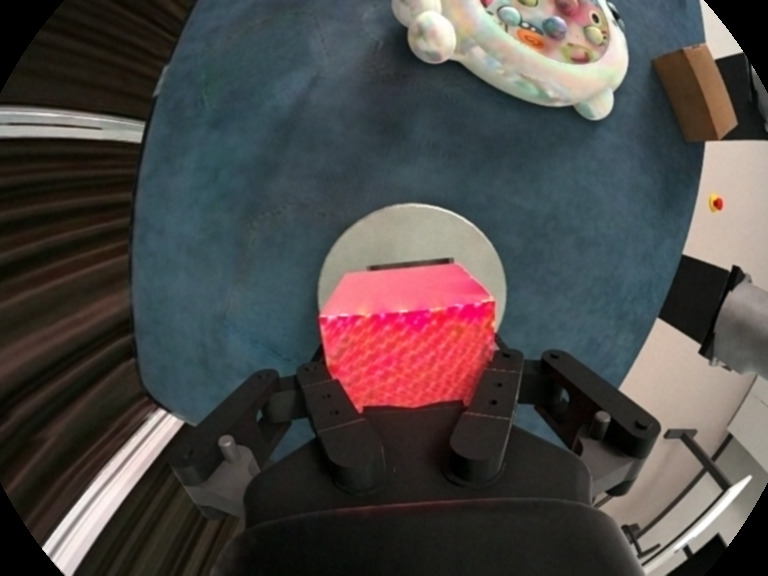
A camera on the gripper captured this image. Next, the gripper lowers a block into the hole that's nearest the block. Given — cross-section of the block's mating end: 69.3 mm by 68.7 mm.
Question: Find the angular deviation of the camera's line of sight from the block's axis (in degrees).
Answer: 22°
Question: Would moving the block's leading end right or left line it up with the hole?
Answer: right
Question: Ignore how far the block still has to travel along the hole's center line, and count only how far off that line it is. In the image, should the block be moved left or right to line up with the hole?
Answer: Right
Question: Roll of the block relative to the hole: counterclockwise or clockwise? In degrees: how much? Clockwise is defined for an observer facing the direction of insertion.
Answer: clockwise, 1°
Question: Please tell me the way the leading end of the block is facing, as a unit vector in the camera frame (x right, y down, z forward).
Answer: [0.04, -0.27, 0.96]
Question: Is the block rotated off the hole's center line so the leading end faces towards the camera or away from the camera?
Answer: away
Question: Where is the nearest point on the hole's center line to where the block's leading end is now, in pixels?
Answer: [418, 337]
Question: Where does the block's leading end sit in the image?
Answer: [406, 322]
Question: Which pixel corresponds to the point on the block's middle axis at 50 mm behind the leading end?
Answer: [408, 362]
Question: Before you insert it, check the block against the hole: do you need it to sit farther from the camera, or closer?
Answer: Farther
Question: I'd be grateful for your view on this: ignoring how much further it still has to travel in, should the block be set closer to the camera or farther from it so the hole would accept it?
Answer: farther
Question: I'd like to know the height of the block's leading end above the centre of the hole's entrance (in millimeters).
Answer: 61.1 mm
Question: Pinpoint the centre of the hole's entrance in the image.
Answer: [413, 303]
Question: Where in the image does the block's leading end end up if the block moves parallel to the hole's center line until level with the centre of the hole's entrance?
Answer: [404, 291]
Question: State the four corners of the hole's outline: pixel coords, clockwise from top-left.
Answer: [365, 265], [453, 257], [456, 338], [376, 345]
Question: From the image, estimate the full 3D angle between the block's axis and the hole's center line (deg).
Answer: 2°
